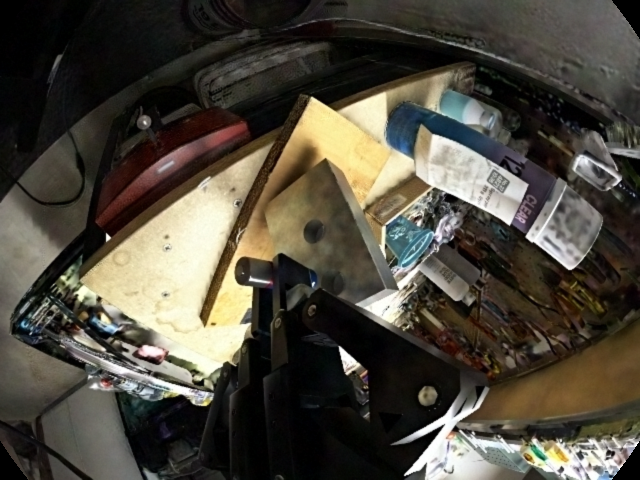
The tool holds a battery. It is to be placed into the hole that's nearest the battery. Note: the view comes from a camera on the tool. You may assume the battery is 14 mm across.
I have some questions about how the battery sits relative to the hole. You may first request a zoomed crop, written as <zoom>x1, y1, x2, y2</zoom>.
<zoom>260, 190, 410, 340</zoom>
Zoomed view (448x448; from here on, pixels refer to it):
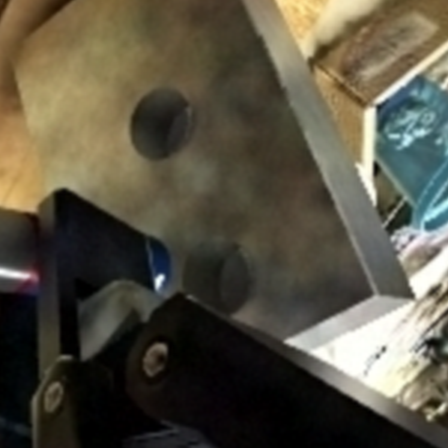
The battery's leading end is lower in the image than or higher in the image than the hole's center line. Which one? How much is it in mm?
0 mm
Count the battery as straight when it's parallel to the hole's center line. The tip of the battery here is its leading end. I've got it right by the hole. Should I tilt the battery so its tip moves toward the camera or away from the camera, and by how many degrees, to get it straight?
Tip away from the camera, 3.9°
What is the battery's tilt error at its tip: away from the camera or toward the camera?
The tip is off by 3.9° toward the camera.
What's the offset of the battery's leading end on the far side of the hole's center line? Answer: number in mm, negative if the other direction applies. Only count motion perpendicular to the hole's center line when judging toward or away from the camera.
+5
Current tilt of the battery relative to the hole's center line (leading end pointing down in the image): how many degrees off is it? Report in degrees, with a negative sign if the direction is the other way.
+0.2
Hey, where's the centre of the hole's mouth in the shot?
(216, 278)
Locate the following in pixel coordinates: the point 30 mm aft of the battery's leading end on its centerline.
(34, 254)
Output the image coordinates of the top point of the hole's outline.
(221, 237)
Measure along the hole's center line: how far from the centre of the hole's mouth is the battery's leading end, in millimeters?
19 mm
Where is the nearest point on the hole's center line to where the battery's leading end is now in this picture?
(166, 272)
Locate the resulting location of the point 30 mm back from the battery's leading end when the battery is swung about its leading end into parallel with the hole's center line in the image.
(42, 256)
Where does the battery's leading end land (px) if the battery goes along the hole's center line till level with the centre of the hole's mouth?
(197, 275)
